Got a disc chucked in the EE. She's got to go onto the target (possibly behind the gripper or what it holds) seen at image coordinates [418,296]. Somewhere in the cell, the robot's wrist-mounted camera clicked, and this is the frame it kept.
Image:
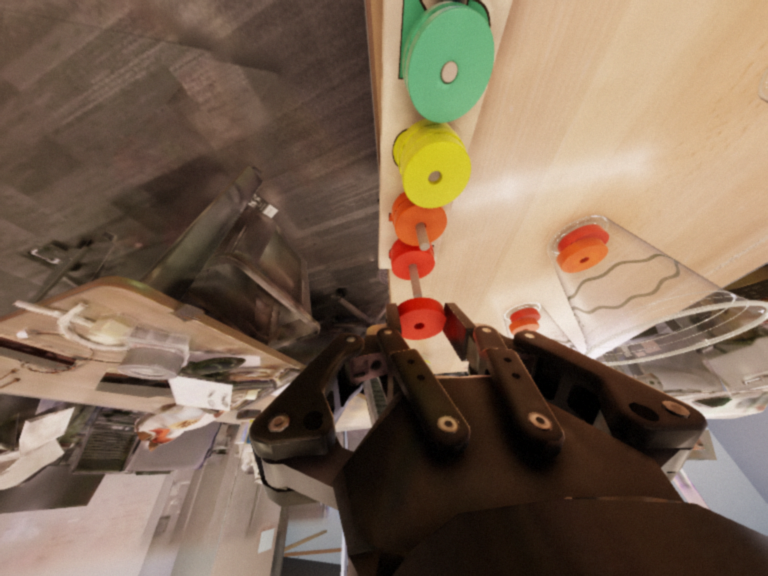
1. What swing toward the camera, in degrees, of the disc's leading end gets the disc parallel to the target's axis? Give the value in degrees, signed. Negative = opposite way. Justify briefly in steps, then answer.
If it were straight, the disc would be seen about 60° from end-on
It's seen about 53° from end-on
Its rear end leans 60 - 53 = 7° toward the camera, so its leading end points away from the camera
Answer: 7
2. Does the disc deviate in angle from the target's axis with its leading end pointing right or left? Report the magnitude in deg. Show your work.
Leading end at (417, 314)
10 mm back along its center line: (420, 325)
If it were straight, that would be at (420, 326)
The difference has a component of 0.2 px right
At about 1.46 px/mm, that's 0.2 / 1.46 = 0.1 mm
Its rear end leans asin(0.1 / 10) = 1° that way, so its leading end points left
Answer: 1° left
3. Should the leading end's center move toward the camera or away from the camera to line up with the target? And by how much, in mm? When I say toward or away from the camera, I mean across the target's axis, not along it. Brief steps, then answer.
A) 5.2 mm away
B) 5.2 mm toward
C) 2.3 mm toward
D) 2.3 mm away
Leading end at (417, 314), target at (418, 296)
Gap along the axis ≈ 16.4 mm
Pushed straight on, it lands at (414, 295)
Its miss has a component of 1.7 px toward the camera
Scale that way ≈ 0.75 px/mm
Offset = 1.7 / 0.75 = 2.3 mm
Answer: D
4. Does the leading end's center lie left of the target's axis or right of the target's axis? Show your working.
Leading end at (417, 314), target at (418, 296)
Gap along the axis ≈ 16.4 mm
Pushed straight on, it lands at (414, 295)
Its miss has a component of 3.0 px left
Scale that way ≈ 1.32 px/mm
Offset = 3.0 / 1.32 = 2.3 mm
Answer: left
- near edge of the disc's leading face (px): (414, 297)
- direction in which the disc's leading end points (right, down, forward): [-0.05, -0.72, 0.70]
